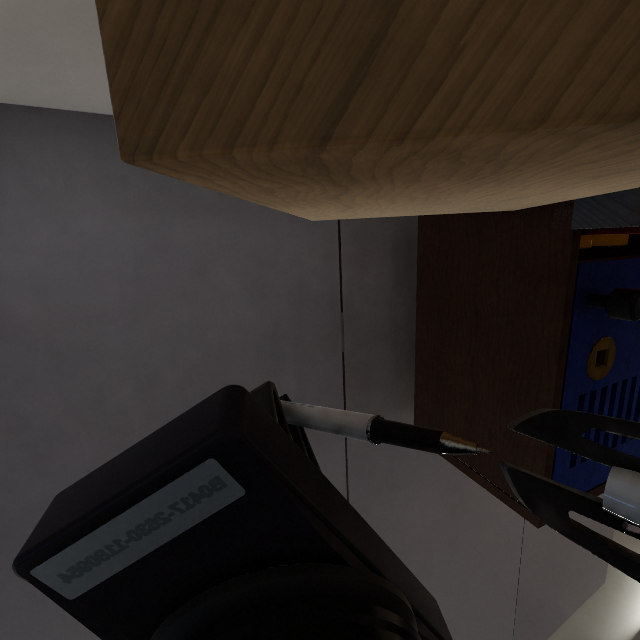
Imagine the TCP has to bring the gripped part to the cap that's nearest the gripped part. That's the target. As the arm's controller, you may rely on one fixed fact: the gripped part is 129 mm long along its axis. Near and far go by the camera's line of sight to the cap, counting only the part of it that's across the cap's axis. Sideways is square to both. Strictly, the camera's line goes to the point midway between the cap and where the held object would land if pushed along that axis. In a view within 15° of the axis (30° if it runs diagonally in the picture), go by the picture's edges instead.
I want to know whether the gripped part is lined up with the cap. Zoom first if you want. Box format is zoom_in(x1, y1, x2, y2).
zoom_in(300, 270, 640, 610)
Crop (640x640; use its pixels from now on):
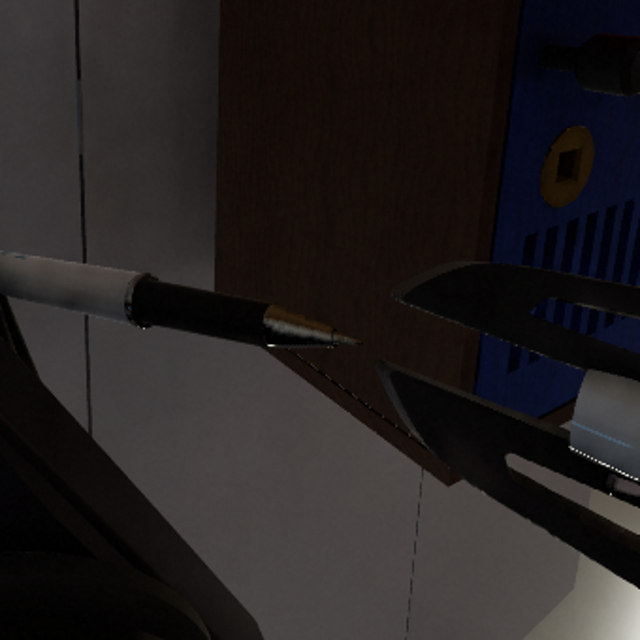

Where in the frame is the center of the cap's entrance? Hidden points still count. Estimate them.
(583, 408)

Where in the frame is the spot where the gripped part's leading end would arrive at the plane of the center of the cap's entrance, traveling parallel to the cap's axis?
(584, 435)

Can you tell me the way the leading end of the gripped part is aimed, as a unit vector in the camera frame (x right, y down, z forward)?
[0.67, -0.08, -0.74]

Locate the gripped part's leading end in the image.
(363, 343)

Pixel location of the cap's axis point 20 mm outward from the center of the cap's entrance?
(381, 329)

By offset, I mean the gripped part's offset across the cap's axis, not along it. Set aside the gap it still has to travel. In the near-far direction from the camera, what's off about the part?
It's too far from the camera.

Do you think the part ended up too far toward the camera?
No

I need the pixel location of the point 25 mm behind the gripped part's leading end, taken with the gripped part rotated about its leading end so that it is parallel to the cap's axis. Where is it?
(207, 278)

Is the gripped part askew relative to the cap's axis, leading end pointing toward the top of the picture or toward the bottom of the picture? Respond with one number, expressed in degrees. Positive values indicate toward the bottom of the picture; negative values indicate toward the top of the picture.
-12

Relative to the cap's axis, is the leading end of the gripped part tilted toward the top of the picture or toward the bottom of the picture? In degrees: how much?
12° up
